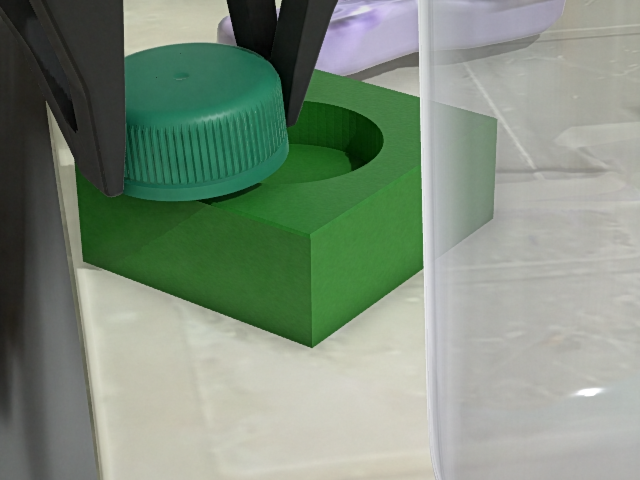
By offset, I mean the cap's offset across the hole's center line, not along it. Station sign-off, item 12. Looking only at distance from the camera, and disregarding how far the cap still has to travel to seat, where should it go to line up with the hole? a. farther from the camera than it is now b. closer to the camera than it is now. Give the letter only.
a
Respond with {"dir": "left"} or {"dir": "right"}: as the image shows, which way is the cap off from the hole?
{"dir": "left"}
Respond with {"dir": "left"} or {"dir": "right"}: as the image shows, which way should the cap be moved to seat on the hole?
{"dir": "right"}
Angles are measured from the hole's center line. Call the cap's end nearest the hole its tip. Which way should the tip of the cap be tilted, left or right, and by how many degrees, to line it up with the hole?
Left, 3 degrees
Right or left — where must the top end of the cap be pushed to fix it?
It must be pushed to the right.
